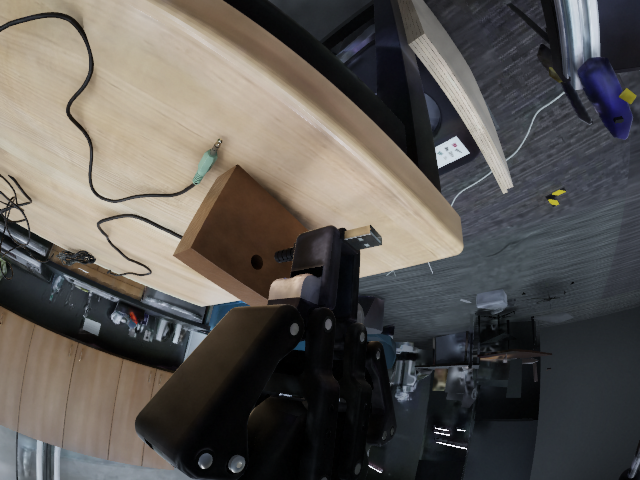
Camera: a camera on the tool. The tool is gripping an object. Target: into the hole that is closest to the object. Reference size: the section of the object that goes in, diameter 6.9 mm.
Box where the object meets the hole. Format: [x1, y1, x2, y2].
[210, 190, 310, 290]
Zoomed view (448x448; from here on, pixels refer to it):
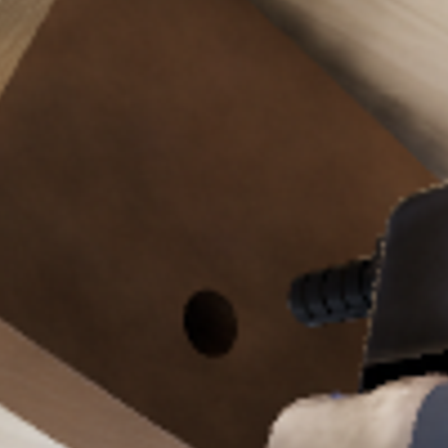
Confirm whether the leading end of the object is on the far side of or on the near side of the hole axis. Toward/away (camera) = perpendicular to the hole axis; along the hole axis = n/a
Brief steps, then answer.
Leading end at (304, 301), hole at (211, 323)
Gap along the axis ≈ 21.5 mm
Pushed straight in, it lands at (193, 325)
Its miss has a component of 17.4 px to the near side
Scale that way ≈ 5.8 px/mm
Offset = 17.4 / 5.8 = 3.0 mm
=> Near side
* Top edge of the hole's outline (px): (203, 289)
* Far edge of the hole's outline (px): (236, 317)
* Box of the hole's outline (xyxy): [183, 289, 237, 357]
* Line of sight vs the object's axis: 49 degrees
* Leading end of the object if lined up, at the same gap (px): (321, 298)
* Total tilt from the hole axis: 4 degrees
